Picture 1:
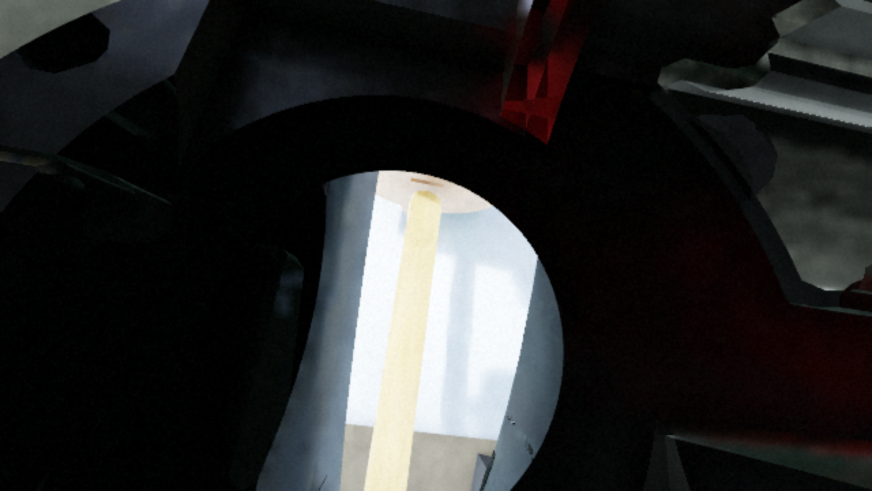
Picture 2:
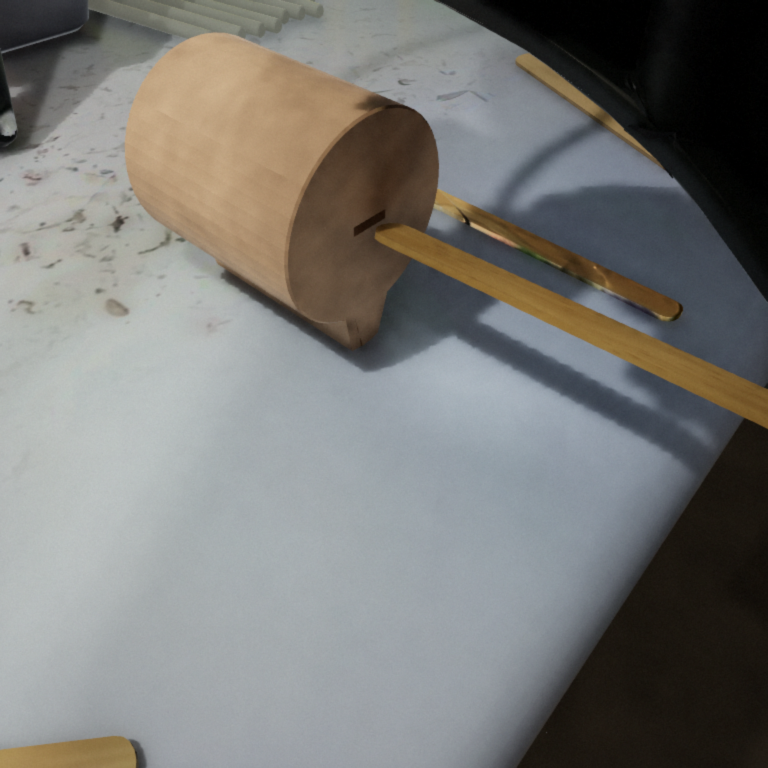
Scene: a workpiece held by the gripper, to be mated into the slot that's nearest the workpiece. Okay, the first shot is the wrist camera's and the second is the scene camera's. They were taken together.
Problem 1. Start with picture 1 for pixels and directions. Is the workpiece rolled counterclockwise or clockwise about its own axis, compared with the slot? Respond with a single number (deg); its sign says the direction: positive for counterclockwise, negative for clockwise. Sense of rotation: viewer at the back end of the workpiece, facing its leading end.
-13
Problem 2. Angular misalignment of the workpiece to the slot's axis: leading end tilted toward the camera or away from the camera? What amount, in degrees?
Away, 2 deg
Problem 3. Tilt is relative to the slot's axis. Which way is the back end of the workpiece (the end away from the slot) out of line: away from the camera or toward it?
Toward it
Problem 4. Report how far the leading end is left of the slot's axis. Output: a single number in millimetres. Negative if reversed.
-0.4
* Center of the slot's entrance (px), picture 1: (427, 182)
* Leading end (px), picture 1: (427, 191)
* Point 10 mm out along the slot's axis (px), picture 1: (423, 210)
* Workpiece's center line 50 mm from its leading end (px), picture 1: (405, 346)
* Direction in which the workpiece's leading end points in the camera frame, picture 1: [0.12, -0.95, 0.27]
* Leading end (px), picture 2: (380, 227)
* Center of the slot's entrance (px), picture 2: (369, 222)
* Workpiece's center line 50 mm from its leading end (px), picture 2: (559, 311)
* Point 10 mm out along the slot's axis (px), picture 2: (400, 239)
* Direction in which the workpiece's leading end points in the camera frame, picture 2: [-0.77, -0.46, 0.45]
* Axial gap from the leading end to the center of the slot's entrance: 3.3 mm
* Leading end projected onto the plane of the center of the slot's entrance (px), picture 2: (370, 222)
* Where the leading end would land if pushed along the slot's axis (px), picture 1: (428, 183)
